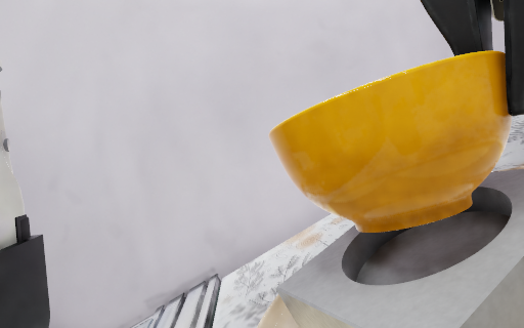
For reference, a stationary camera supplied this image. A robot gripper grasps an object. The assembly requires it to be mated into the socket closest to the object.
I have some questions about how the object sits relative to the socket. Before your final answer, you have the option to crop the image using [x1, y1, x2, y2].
[214, 18, 524, 328]
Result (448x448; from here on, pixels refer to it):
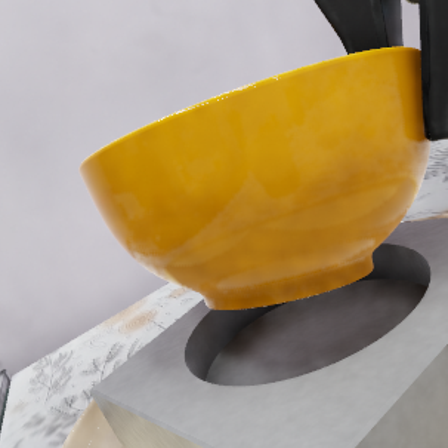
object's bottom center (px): (285, 286)
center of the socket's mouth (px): (293, 307)
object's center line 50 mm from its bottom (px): (241, 144)
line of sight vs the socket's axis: 66.0°
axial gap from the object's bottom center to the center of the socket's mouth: 10 mm
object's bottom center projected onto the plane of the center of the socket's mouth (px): (299, 311)
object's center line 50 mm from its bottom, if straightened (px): (213, 157)
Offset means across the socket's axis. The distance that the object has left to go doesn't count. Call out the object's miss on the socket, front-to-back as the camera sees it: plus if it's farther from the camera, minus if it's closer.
-5 mm
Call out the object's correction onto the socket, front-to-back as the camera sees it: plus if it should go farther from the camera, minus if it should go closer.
+5 mm
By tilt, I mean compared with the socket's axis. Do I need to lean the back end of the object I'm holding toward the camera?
Yes.
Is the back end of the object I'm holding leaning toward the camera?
No.
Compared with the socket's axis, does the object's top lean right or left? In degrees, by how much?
right, 11.5°
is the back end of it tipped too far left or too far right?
right
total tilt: 16.6°
